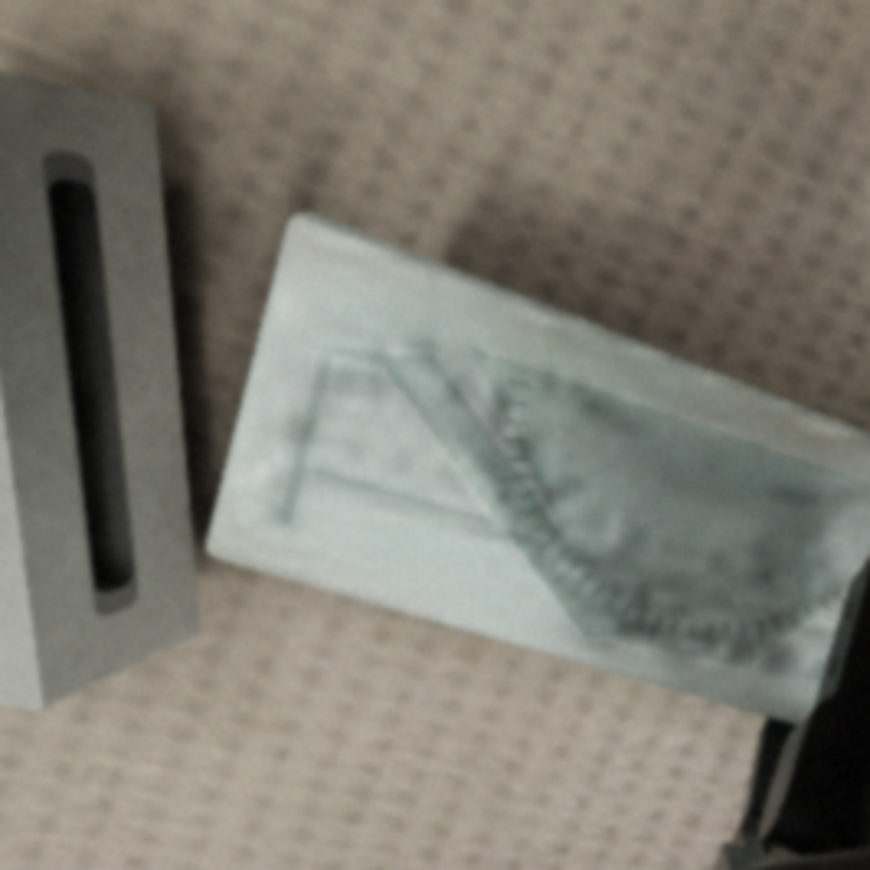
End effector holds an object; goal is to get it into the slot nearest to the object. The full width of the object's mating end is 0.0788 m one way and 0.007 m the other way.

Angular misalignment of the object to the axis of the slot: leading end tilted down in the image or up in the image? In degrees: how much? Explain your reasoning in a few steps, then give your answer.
Leading end at (248, 389)
50 mm back along its center line: (492, 474)
If it were straight, that would be at (472, 415)
The difference has a component of 57.9 px down in the image
At about 4.86 px/mm, that's 57.9 / 4.86 = 11.9 mm
Its rear end leans asin(11.9 / 50) = 14° that way, so its leading end points up in the image
So: up, 14°
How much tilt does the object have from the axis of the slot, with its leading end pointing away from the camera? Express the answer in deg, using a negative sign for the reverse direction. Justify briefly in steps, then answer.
If it were straight, the object would be seen about 45° from end-on
It's seen about 68° from end-on
Its rear end leans 68 - 45 = 23° away from the camera, so its leading end points toward the camera
So: -23
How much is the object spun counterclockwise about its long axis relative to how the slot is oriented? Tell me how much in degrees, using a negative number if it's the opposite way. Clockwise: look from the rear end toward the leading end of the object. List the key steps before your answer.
Across its leading end, its midline runs from (208, 548) to (294, 209)
Matched to the slot, that would run from (200, 553) to (301, 209)
So it's rolled about 4° counterclockwise
So: 4
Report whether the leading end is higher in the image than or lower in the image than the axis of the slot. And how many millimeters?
higher, 4.9 mm
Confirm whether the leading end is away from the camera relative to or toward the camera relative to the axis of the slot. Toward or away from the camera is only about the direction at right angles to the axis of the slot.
away
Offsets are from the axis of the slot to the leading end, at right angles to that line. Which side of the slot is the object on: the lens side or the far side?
the far side
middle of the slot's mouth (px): (94, 395)
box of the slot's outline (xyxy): [47, 177, 135, 597]
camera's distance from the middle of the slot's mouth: 20.5 cm
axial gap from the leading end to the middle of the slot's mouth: 19.7 mm
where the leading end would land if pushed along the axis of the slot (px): (166, 379)
